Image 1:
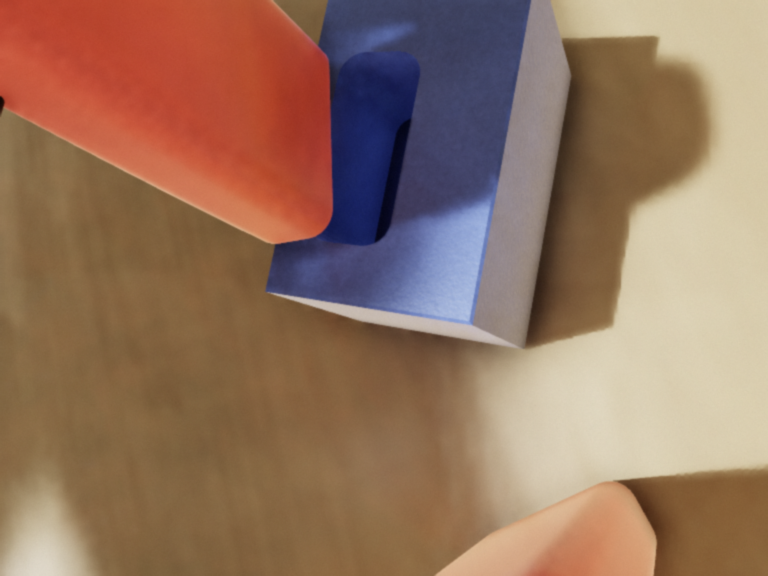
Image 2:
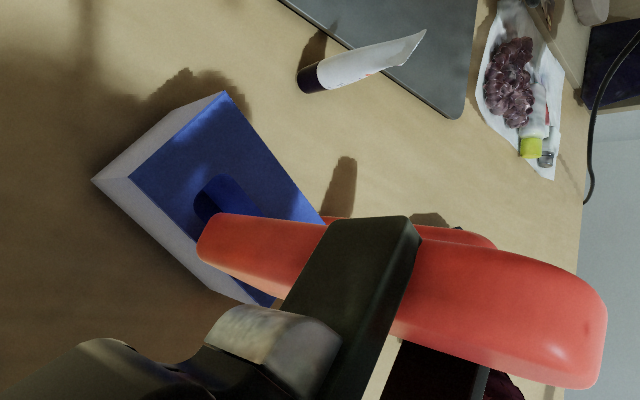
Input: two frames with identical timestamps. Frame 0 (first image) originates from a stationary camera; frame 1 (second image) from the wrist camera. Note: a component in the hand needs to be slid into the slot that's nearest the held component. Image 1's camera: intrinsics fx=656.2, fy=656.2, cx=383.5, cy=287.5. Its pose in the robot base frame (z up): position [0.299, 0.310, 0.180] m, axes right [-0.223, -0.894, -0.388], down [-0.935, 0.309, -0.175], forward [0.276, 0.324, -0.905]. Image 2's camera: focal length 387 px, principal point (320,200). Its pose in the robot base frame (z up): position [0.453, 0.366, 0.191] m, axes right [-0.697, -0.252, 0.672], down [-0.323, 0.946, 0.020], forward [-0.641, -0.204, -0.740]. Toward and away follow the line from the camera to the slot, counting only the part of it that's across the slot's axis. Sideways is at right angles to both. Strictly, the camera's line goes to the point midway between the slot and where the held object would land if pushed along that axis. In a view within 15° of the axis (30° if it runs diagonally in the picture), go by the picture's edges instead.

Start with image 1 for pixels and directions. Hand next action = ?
Turn the component 15 deg clockwise, as seen from its rear end. Shift the component 9.3 mm toward the top of the picture and 6.4 mm toward the viewer. Then slide it straight in.
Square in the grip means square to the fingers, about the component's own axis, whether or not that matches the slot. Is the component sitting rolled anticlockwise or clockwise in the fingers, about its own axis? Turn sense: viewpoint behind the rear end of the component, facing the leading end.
anticlockwise
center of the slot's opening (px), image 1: (363,146)
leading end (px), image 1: (293,145)
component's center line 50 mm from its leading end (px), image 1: (117,13)
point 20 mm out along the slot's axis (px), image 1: (321,108)
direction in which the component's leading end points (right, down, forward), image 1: [0.39, 0.19, 0.90]
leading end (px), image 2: (249,256)
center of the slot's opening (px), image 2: (242,225)
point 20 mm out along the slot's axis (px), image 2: (270,229)
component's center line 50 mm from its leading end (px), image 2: (342,278)
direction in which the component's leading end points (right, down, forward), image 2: [-0.66, -0.01, 0.75]
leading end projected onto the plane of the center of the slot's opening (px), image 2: (233,252)
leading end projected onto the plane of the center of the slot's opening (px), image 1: (319,163)
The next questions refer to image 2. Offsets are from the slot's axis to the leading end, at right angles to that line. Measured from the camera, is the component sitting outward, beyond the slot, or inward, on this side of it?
Inward
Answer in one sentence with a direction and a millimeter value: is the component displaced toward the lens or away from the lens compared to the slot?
It is displaced 1.4 mm toward the lens.
